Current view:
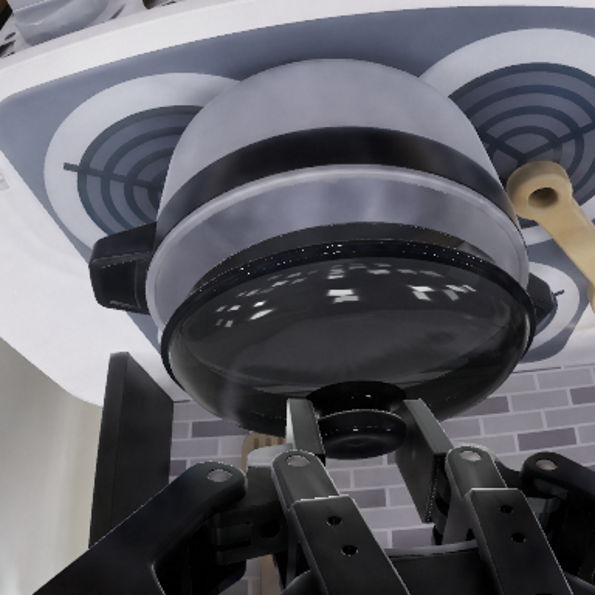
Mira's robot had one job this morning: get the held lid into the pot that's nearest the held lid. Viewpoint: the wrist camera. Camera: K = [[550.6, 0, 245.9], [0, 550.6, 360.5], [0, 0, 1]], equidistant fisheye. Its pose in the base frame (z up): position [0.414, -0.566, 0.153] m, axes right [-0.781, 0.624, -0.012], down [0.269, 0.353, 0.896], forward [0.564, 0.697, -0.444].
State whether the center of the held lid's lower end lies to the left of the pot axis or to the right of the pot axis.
Right
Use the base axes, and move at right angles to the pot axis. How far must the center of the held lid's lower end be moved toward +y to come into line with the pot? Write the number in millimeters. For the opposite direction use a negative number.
-6.1
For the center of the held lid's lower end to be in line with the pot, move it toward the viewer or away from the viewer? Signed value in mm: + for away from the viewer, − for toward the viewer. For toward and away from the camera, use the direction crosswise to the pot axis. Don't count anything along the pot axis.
-5.9
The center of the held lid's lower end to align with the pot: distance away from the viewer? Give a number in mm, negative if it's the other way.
-5.9
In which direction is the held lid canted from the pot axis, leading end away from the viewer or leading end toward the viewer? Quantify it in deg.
0°
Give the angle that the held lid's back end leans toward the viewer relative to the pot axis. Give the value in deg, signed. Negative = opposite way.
0
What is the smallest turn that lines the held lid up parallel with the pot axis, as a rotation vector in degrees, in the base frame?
[0, 1, 0]
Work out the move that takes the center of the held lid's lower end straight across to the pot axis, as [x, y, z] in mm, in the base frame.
[-0.9, -6.1, 0.0]
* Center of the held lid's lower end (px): (348, 332)
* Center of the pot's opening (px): (340, 310)
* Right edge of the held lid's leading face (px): (509, 318)
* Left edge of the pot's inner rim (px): (164, 326)
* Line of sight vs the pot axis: 59°
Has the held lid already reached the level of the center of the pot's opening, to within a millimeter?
No
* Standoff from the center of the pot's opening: 5.0 mm
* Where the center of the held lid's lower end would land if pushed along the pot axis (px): (347, 319)
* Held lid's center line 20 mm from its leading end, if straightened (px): (352, 388)
